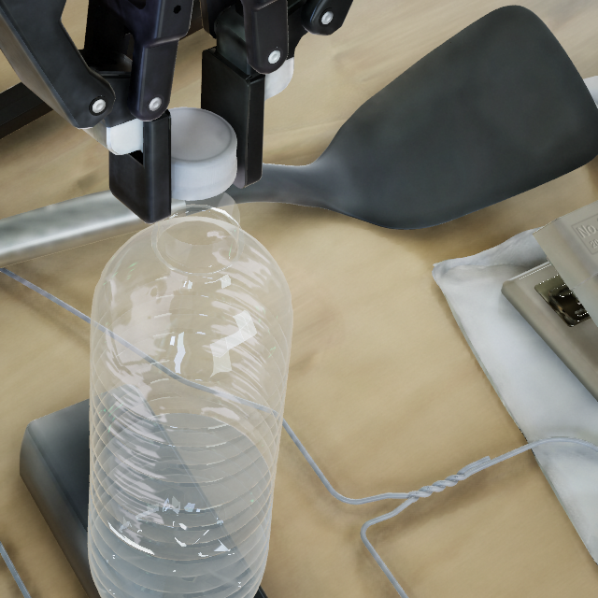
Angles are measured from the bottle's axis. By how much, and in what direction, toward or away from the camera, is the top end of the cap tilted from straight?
7° away from the camera

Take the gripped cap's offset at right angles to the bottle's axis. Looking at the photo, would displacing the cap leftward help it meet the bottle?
No
